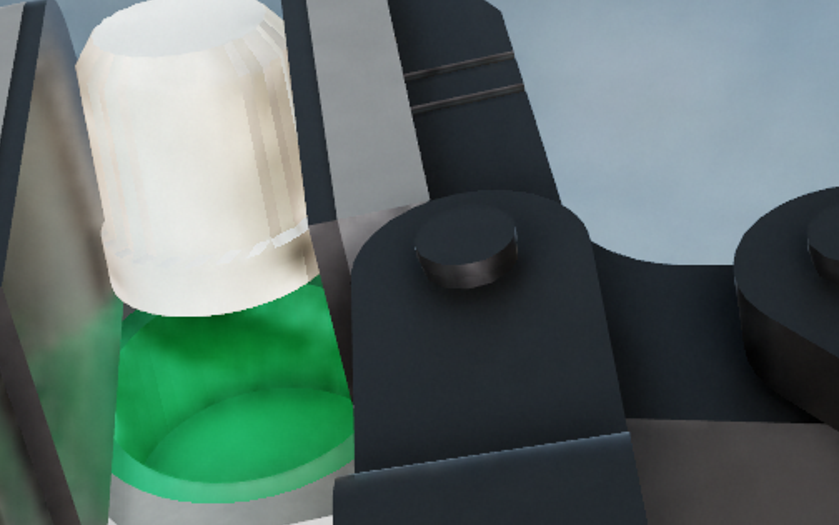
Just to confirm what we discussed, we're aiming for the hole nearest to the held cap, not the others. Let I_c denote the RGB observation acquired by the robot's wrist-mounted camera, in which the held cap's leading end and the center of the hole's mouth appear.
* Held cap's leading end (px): [225, 259]
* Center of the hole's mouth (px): [246, 376]
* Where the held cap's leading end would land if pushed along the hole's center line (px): [241, 336]
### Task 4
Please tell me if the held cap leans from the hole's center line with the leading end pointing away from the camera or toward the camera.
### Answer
Toward
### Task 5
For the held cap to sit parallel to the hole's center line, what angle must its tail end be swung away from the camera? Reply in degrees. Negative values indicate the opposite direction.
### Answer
-13
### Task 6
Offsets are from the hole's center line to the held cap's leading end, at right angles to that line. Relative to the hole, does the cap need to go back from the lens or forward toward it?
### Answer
Forward toward the lens, 4.2 mm.
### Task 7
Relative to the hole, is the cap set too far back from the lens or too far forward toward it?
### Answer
Too far back from the lens, 4.2 mm.
